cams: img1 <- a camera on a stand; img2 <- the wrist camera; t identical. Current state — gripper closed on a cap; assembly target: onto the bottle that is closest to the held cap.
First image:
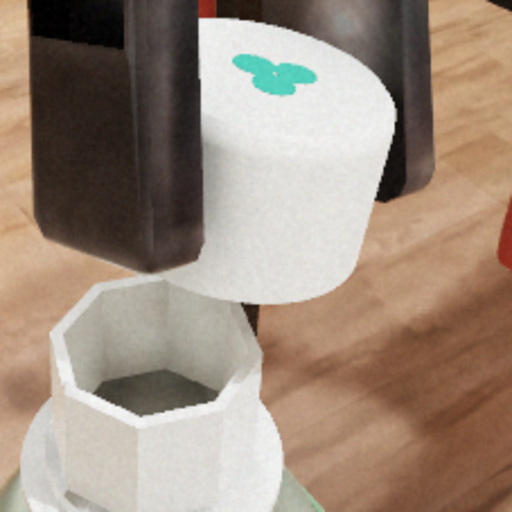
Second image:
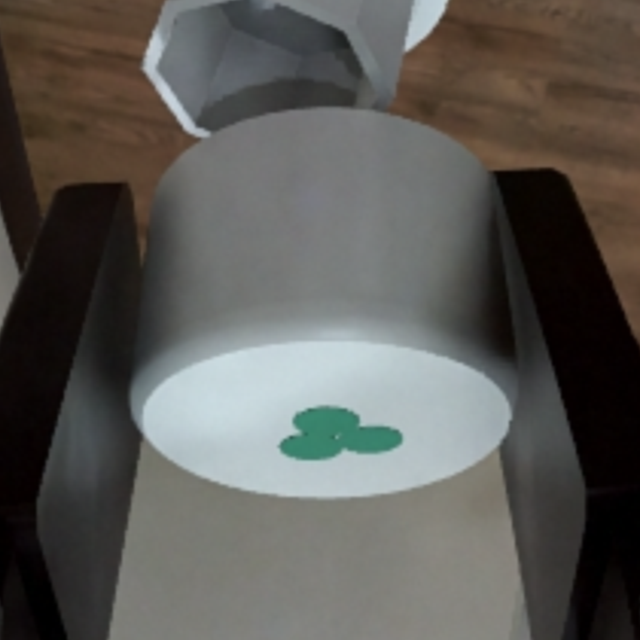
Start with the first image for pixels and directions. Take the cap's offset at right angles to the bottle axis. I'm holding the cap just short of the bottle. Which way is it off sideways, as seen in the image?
Right.

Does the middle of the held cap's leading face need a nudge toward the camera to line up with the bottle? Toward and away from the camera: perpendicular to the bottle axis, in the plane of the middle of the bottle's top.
yes

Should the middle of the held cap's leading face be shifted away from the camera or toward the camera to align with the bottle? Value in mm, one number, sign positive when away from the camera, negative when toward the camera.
-4.4

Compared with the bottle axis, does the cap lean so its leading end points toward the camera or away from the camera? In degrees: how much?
toward, 8°

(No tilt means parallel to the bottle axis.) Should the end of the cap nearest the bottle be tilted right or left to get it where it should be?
right
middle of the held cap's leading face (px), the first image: (229, 221)
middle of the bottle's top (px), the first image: (156, 342)
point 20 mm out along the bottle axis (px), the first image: (158, 206)
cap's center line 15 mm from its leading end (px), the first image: (257, 105)
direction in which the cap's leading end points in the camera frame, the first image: [-0.21, 0.92, 0.34]
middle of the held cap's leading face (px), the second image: (326, 228)
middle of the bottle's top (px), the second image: (264, 83)
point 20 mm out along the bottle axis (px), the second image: (205, 252)
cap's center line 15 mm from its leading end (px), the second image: (326, 385)
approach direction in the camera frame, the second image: [0.26, -0.72, 0.64]
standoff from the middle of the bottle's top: 14.4 mm
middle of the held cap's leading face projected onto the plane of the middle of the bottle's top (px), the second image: (357, 108)
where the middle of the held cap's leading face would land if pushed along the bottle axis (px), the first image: (225, 316)
